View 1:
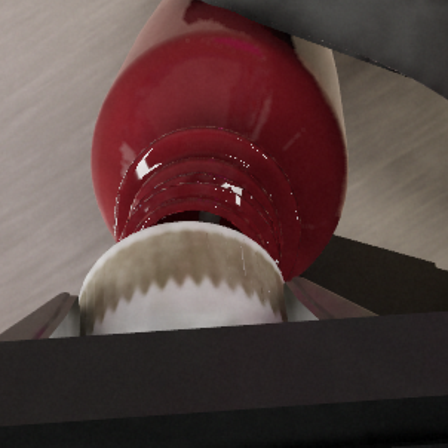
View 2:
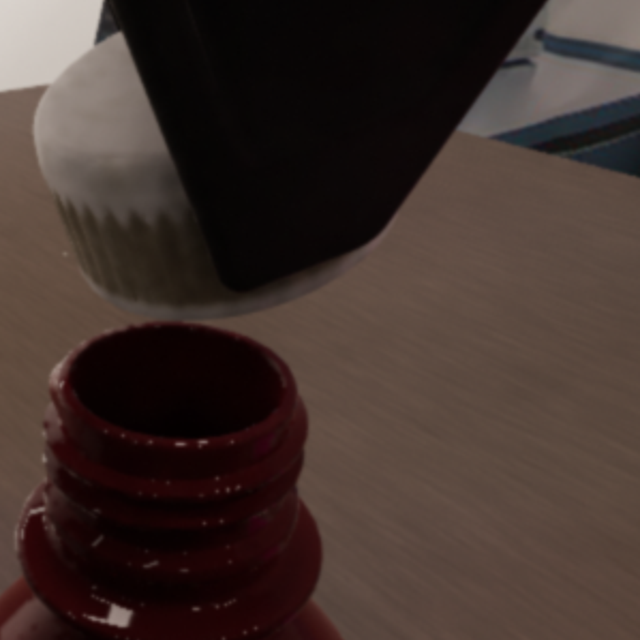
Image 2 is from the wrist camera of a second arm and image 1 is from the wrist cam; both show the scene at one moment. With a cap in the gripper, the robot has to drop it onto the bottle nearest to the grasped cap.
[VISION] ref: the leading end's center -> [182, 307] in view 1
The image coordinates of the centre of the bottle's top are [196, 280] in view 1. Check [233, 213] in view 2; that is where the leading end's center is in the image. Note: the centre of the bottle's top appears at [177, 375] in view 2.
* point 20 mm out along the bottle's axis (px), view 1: [182, 351]
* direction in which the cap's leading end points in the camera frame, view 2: [0.30, 0.74, 0.60]
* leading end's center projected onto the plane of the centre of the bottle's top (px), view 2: [220, 373]
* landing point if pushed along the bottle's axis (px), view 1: [194, 250]

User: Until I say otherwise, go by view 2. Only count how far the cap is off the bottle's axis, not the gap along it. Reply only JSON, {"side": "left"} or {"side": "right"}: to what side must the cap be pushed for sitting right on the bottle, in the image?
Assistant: {"side": "left"}

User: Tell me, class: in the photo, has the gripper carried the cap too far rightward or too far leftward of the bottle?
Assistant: It has carried it too far rightward.

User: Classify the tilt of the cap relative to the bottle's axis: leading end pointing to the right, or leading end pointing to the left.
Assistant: right

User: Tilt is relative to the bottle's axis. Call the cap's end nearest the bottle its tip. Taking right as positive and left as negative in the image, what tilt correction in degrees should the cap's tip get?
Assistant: -17°

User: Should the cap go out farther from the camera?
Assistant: No

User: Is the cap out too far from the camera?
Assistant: Yes

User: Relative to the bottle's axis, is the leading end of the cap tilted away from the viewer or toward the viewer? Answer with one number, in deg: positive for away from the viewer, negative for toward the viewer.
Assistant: 14

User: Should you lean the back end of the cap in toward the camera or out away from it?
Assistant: away

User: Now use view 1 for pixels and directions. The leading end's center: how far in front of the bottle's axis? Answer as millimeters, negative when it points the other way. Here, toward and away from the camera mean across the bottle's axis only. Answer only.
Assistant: 4
